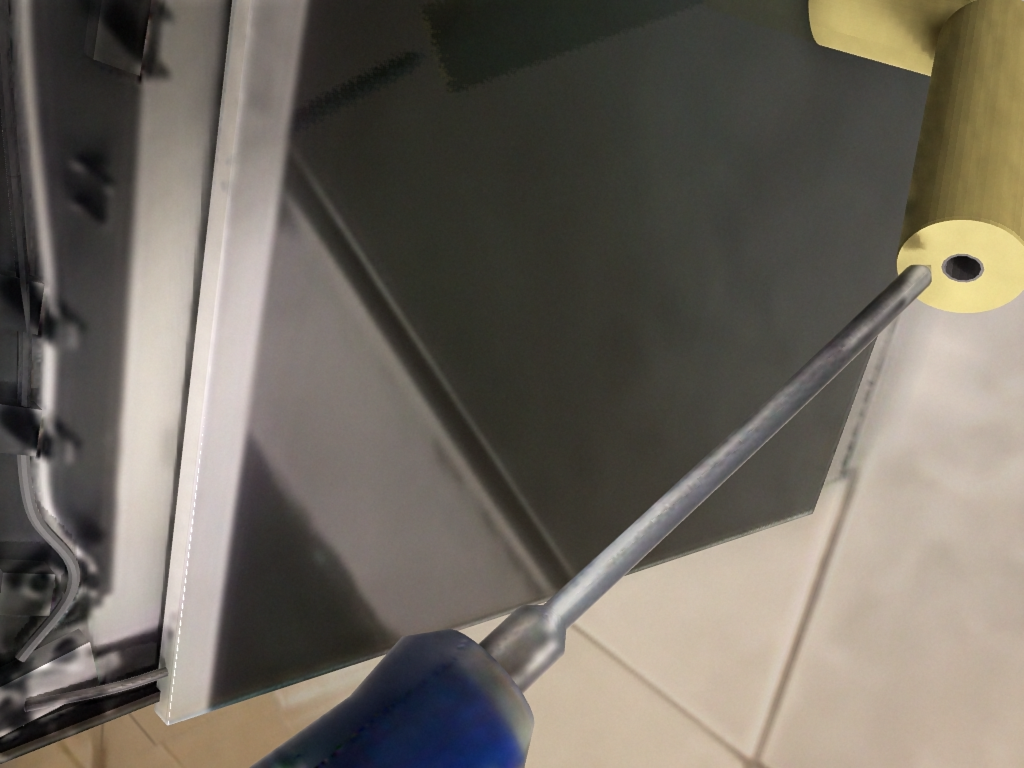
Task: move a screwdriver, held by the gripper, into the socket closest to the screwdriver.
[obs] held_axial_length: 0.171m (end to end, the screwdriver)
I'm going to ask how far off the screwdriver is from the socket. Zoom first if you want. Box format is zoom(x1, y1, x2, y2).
zoom(794, 200, 1024, 430)
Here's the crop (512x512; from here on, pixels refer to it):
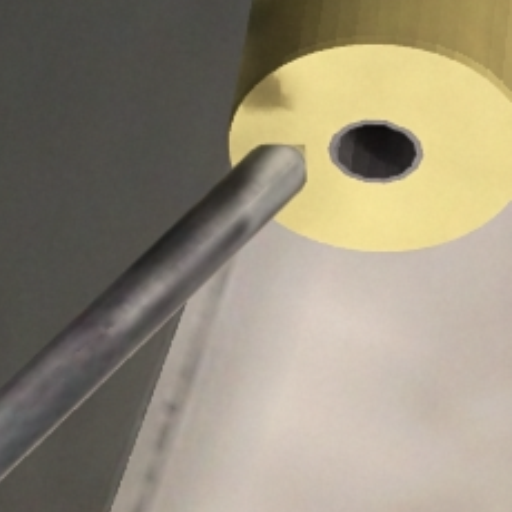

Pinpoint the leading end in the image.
(304, 143)

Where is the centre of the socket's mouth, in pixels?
(375, 151)

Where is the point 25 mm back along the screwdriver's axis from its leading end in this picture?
(71, 371)

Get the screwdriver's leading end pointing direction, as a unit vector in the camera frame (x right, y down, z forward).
[0.69, -0.57, 0.44]

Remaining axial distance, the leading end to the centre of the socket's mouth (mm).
2.3 mm

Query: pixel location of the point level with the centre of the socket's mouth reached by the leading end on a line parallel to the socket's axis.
(308, 118)

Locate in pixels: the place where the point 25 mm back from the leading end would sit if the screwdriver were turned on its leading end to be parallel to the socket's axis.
(255, 446)

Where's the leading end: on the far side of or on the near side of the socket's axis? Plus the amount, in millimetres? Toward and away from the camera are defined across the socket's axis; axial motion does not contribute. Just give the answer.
Near side, 2.2 mm

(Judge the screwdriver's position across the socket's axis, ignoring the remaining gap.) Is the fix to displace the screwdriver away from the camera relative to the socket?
Yes

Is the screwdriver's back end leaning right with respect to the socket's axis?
No

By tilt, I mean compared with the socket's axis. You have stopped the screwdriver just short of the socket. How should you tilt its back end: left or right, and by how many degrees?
Right, 25°

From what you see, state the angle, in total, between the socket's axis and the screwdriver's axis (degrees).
25°
